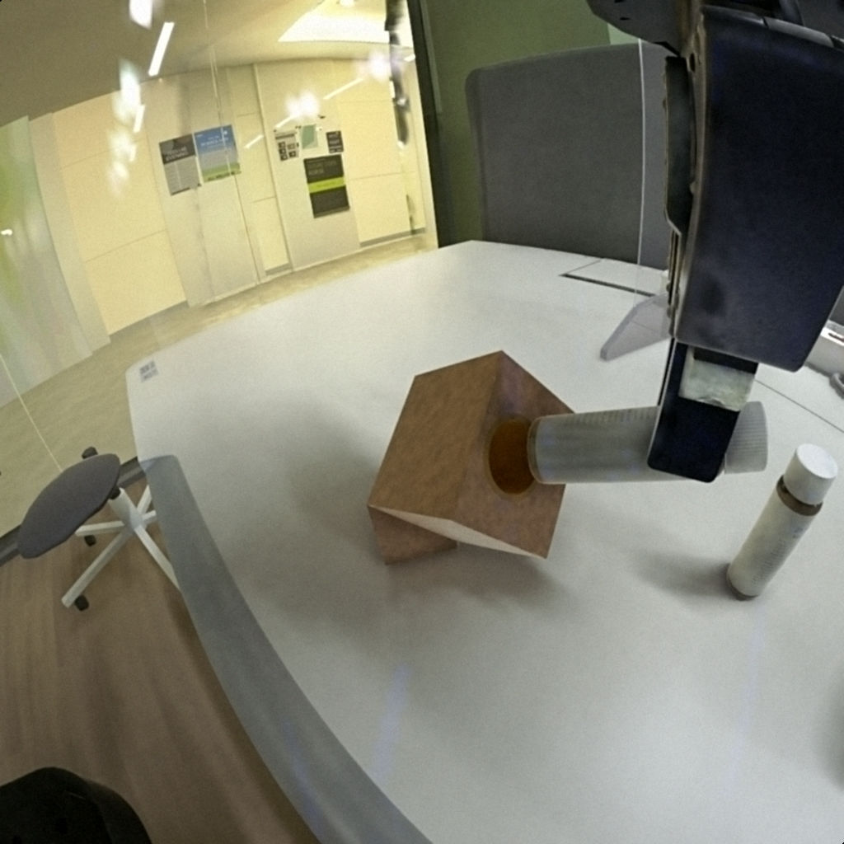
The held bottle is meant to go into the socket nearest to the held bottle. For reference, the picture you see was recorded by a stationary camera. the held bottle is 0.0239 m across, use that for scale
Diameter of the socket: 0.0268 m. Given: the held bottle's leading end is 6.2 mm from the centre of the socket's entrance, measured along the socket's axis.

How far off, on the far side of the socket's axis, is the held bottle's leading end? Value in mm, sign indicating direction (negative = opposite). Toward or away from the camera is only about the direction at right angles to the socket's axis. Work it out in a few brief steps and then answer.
Leading end at (539, 450), socket at (515, 457)
Gap along the axis ≈ 6.2 mm
Pushed straight in, it lands at (525, 450)
Its miss has a component of 10.7 px away from the camera
Scale that way ≈ 1.81 px/mm
Offset = 10.7 / 1.81 = 5.9 mm
Answer: 5.9

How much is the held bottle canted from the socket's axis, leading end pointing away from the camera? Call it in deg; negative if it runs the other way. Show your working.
If it were straight, the held bottle would be seen about 51° from end-on
It's seen about 67° from end-on
Its back end leans 67 - 51 = 16° away from the camera, so its leading end points toward the camera
Answer: -16

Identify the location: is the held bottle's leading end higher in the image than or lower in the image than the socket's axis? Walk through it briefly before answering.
Leading end at (539, 450), socket at (515, 457)
Gap along the axis ≈ 6.2 mm
Pushed straight in, it lands at (525, 450)
Its miss has a component of 6.2 px up in the image
Scale that way ≈ 2.77 px/mm
Offset = 6.2 / 2.77 = 2.2 mm
Answer: higher

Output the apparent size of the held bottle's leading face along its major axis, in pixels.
65 px

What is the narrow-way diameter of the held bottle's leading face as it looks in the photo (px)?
25 px

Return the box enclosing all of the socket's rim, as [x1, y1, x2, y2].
[488, 420, 538, 495]

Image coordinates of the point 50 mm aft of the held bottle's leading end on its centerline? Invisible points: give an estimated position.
(680, 442)

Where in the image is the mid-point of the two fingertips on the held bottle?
(681, 446)

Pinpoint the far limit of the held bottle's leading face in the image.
(550, 450)

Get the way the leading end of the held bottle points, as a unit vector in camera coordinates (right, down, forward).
[-0.77, 0.08, 0.63]
